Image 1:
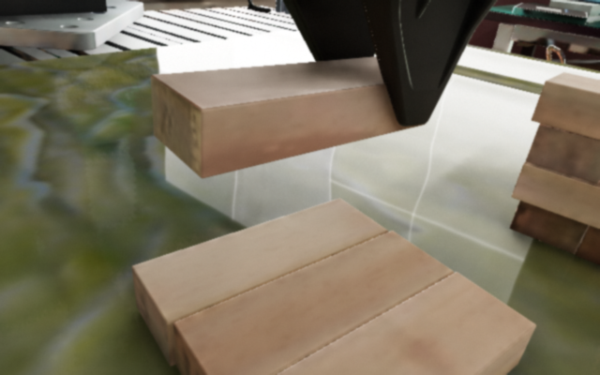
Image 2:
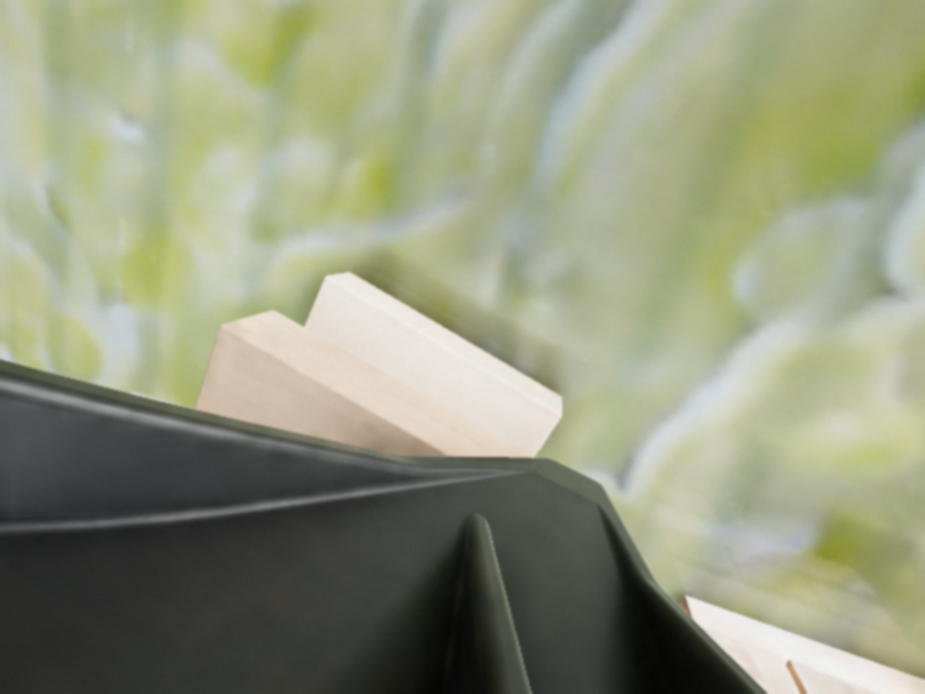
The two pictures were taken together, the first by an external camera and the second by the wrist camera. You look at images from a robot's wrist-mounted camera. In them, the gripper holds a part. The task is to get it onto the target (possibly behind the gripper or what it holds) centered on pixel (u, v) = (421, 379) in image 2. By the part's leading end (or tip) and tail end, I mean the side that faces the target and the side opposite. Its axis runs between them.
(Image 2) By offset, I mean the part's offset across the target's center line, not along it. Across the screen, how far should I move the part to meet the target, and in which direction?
8.6 mm to the left
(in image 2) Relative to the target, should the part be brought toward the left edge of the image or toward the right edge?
It should be brought toward the left edge.
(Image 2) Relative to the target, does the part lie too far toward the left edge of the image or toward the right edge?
It lies too far toward the right edge.
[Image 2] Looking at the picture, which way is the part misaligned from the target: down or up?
Down
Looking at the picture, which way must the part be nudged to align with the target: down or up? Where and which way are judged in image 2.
Up
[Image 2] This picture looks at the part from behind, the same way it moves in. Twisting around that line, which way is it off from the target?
Counterclockwise.
